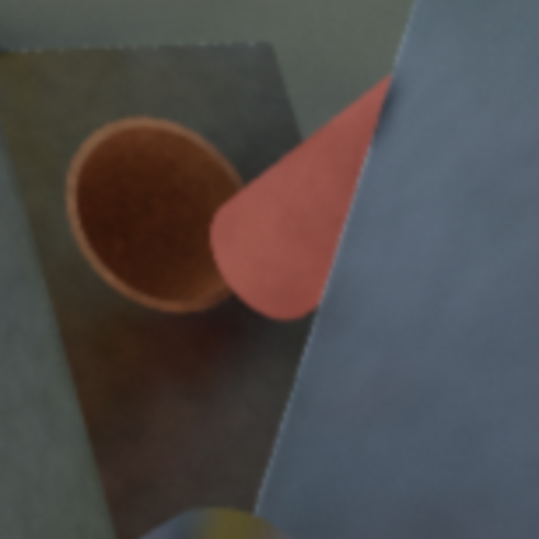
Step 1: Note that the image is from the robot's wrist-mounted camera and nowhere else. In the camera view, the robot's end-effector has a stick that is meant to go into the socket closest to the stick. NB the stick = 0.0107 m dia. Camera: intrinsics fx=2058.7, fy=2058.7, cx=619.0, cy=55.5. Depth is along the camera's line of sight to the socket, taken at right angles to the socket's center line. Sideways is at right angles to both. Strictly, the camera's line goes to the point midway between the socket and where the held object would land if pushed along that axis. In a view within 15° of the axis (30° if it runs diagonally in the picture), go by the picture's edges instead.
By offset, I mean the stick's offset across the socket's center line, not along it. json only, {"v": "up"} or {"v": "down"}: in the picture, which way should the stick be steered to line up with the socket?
{"v": "up"}
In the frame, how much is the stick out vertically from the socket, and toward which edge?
7.8 mm, toward the bottom edge
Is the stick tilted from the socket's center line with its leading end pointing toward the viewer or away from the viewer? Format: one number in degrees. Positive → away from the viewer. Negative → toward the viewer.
-14
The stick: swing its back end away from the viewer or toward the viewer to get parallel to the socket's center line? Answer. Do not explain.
Toward
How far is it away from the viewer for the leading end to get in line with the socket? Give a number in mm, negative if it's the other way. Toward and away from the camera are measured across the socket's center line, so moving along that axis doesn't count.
-0.1
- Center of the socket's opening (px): (164, 213)
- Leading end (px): (262, 261)
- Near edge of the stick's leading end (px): (228, 290)
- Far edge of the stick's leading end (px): (293, 235)
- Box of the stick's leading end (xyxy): [207, 202, 314, 322]
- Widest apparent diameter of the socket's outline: 190 px
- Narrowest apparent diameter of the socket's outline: 153 px
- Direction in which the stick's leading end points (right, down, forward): [-0.72, 0.54, 0.44]
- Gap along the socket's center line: 5.7 mm
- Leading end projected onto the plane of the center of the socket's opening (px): (225, 288)
